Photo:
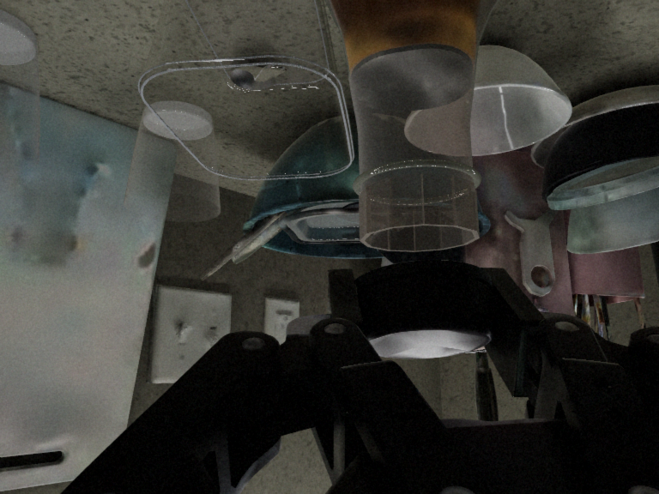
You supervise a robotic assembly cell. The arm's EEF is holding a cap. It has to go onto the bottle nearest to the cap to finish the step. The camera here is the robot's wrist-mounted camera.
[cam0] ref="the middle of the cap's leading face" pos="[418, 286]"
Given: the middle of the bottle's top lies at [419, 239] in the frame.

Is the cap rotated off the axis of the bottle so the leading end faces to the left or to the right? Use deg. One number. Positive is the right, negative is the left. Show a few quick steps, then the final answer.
Leading end at [418, 286]
10 mm back along its center line: [422, 318]
If it were straight, that would be at [420, 320]
The difference has a component of 1.9 px to the right
At about 3.49 px/mm, that's 1.9 / 3.49 = 0.5 mm
Its rear end leans asin(0.5 / 10) = 3° that way, so its leading end points to the left
Final answer: -3
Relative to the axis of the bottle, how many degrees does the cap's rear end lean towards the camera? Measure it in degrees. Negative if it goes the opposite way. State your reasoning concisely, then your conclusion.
If it were straight, the cap would be seen about 82° from end-on
It's seen about 70° from end-on
Its rear end leans 82 - 70 = 12° nearer to the camera, so its leading end points further from the camera
Final answer: 12
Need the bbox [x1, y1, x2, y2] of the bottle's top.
[360, 224, 479, 251]
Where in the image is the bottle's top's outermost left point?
[360, 241]
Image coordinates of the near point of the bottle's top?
[418, 224]
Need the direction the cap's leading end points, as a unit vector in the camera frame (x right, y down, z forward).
[-0.02, -0.91, 0.41]
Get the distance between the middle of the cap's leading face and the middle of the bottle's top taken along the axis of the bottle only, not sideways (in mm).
14.1 mm
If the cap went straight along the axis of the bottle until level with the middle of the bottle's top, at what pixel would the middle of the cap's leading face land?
[417, 239]
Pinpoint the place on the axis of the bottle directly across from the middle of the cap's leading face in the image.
[420, 285]
